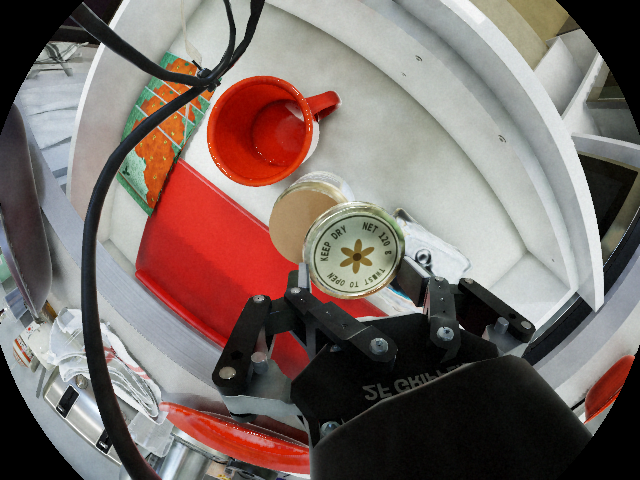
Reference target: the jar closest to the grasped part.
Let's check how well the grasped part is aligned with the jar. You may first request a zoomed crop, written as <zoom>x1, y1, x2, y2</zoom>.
<zoom>190, 90, 460, 360</zoom>
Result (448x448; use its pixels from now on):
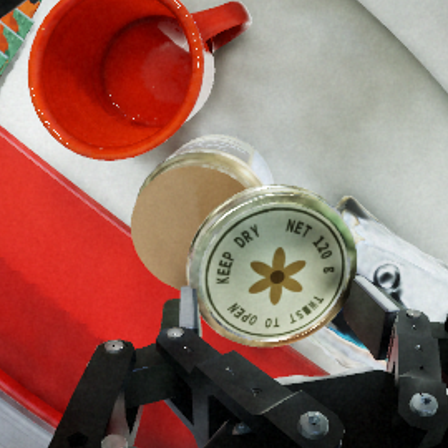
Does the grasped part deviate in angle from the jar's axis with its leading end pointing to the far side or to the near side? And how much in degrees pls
5° to the far side
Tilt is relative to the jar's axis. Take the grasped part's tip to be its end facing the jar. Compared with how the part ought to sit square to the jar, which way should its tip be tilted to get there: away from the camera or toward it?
Toward it
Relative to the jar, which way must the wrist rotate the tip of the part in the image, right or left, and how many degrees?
Right, 11 degrees
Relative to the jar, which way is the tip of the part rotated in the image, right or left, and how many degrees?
Left, 11 degrees
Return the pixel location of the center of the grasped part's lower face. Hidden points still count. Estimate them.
x=273, y=268
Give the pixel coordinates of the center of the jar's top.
x=196, y=234
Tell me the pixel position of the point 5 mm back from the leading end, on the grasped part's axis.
x=275, y=273
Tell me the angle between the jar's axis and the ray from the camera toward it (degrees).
25
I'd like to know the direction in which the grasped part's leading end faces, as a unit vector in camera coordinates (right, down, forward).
[-0.07, -0.38, 0.92]
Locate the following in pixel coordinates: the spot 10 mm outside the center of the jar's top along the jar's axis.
x=192, y=242
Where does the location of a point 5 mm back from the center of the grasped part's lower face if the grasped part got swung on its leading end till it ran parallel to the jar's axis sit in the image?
x=273, y=274
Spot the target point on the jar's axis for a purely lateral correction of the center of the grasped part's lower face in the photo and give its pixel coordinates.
x=187, y=253
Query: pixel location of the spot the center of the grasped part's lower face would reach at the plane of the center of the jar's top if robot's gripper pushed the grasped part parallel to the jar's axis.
x=273, y=247
